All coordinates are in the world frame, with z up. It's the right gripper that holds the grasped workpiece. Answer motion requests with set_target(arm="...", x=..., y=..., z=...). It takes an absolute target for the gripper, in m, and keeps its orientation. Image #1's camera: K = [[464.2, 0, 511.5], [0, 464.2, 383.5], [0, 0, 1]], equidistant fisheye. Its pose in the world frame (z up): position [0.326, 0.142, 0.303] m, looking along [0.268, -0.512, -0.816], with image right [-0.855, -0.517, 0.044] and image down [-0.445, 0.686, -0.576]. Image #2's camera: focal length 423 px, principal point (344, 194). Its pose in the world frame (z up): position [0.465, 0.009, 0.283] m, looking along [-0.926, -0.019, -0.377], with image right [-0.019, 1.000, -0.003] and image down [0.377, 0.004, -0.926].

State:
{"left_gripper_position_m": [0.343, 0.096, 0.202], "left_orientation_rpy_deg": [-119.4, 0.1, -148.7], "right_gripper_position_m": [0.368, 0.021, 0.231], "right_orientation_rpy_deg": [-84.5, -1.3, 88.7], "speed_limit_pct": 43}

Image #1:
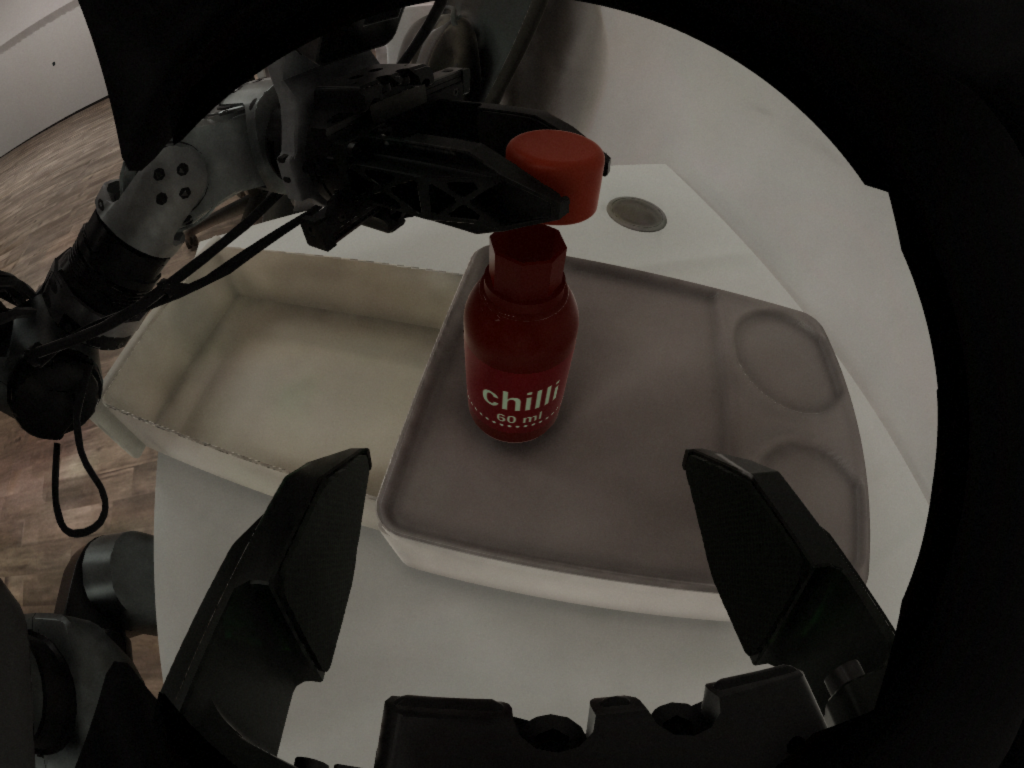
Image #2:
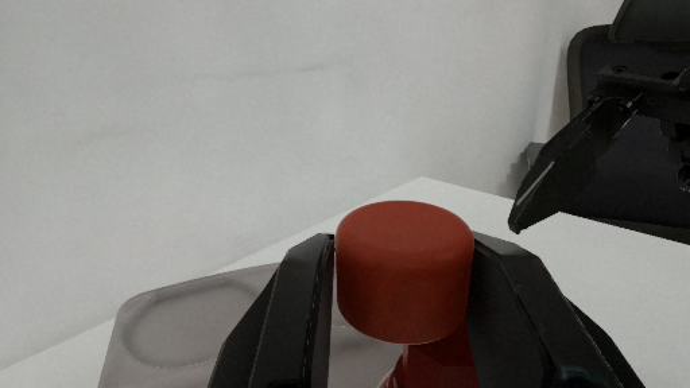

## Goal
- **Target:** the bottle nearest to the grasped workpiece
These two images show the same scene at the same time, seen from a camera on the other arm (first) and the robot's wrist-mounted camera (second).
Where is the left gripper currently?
[0.343, 0.096, 0.202]
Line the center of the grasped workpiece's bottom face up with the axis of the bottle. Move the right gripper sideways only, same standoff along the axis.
set_target(arm="right", x=0.368, y=0.035, z=0.231)
